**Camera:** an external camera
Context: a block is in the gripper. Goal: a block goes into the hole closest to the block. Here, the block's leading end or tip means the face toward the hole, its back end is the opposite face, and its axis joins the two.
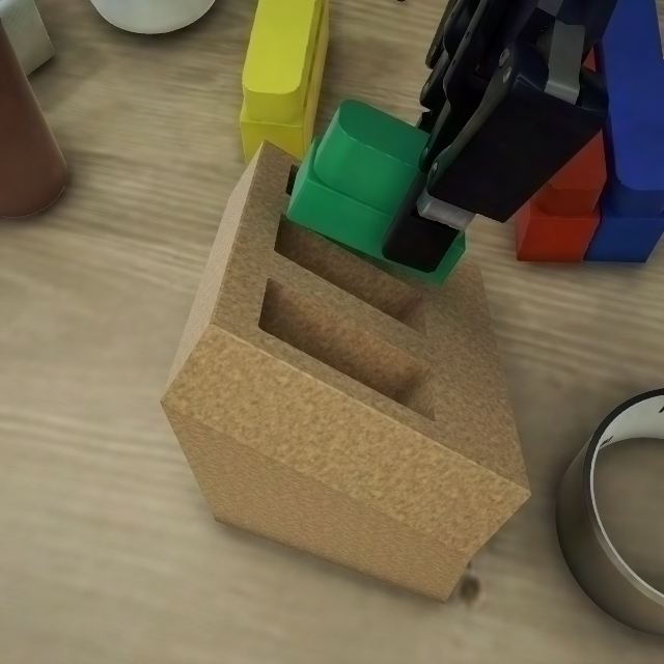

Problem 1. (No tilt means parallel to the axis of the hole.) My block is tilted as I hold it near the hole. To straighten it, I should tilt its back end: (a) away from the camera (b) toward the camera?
a
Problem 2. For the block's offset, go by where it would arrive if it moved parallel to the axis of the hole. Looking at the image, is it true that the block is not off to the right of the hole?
Yes
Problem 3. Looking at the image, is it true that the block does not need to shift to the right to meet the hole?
No
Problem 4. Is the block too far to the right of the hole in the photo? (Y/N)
N
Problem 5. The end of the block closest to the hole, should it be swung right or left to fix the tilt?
It should be swung left.
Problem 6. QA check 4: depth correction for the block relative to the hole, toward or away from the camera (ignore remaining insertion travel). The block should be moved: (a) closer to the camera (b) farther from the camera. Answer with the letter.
a
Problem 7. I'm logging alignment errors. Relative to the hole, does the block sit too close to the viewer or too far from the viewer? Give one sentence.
It sits too far from the viewer.
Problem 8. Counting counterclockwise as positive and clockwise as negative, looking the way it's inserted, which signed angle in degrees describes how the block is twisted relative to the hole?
2°
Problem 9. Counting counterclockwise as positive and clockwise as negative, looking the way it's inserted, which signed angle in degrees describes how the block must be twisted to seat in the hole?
-2°
